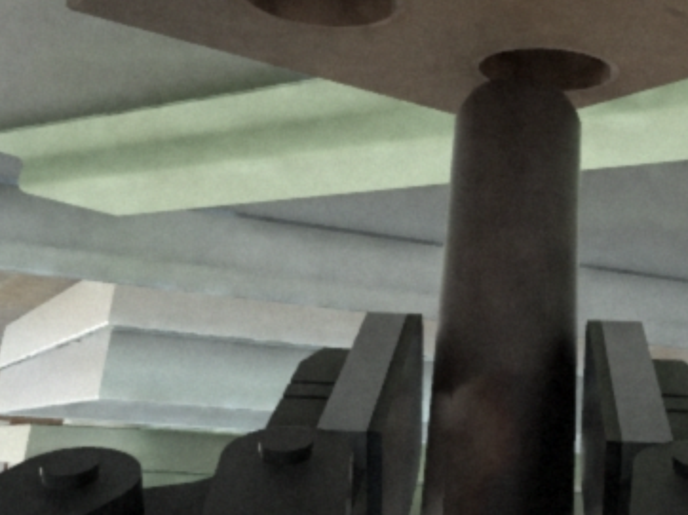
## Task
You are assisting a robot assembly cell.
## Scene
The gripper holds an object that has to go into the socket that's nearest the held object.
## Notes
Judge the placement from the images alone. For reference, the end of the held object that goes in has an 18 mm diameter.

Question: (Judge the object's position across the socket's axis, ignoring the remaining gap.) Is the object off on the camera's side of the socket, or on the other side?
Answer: the other side

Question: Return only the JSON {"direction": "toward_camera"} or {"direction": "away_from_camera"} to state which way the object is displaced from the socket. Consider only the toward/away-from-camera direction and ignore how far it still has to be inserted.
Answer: {"direction": "away_from_camera"}

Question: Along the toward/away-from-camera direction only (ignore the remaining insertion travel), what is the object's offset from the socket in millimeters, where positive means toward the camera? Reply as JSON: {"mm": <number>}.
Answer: {"mm": -2.3}

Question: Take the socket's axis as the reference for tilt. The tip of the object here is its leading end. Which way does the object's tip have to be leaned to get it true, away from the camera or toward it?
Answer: Toward

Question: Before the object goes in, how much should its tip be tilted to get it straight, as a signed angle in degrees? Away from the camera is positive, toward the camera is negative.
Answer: -15°

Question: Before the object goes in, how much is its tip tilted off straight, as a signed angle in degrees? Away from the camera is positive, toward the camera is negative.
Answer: +15°

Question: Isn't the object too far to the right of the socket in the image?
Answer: No

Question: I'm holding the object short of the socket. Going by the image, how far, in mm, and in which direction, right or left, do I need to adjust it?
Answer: 3.5 mm, right
